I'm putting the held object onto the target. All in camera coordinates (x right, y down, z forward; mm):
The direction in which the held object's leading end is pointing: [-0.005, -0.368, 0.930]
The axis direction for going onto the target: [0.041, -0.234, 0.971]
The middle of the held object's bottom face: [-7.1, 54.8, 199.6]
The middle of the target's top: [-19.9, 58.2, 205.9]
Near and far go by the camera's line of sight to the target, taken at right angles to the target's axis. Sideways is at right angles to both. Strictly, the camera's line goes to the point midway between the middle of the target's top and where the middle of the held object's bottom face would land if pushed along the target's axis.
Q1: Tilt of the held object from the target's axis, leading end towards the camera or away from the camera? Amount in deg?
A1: 7.4° towards
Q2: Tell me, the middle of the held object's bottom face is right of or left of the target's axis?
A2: Right
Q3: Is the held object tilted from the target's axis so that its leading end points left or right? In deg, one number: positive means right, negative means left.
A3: -4.2
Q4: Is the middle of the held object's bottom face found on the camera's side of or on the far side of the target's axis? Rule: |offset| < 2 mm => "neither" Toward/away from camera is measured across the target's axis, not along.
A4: Camera's side
